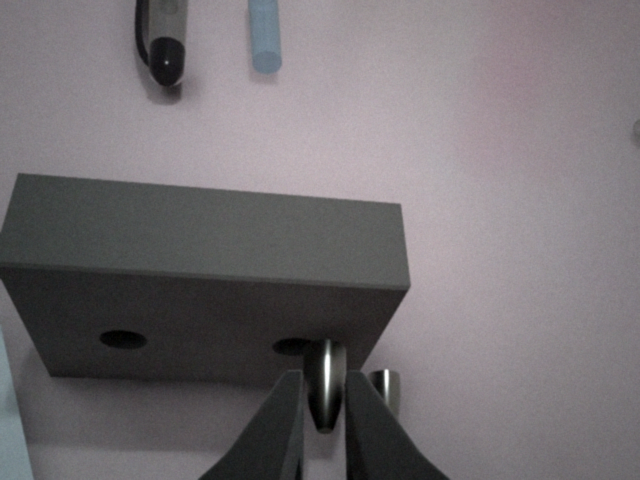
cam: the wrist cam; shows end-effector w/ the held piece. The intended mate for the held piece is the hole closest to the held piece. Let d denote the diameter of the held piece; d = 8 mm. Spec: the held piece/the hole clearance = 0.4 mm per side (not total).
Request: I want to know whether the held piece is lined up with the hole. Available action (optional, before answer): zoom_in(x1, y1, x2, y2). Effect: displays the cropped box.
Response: zoom_in(220, 290, 380, 450)
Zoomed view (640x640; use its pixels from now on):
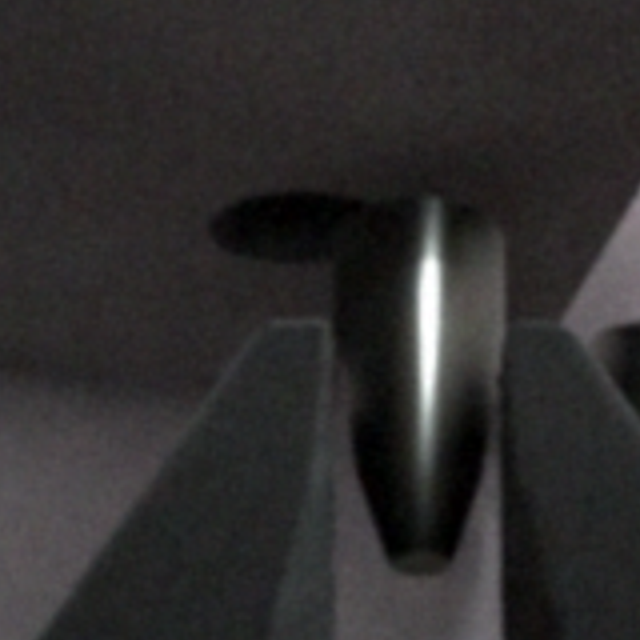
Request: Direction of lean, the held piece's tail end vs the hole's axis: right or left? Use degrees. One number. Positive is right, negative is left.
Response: -1
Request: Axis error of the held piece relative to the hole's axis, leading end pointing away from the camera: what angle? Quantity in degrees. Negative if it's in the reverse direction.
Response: +5
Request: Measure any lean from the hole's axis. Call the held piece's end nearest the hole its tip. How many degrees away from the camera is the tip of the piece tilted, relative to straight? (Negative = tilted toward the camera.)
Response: 5°
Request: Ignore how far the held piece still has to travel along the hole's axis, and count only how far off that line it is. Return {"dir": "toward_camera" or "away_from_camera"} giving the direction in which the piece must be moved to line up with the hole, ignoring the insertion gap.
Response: {"dir": "away_from_camera"}
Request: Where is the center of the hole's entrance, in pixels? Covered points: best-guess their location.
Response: (298, 229)
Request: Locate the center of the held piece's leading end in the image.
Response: (417, 233)
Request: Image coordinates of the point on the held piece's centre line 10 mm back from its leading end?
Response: (419, 433)
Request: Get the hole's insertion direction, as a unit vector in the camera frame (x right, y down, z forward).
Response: [-0.03, -0.84, 0.54]
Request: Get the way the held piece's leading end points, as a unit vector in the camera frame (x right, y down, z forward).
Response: [-0.01, -0.79, 0.61]
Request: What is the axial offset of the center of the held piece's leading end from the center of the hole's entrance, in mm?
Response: 2.0
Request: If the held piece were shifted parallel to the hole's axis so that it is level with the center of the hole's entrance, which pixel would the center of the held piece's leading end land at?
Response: (416, 194)
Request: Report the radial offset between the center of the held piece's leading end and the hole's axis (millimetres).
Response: 6.8
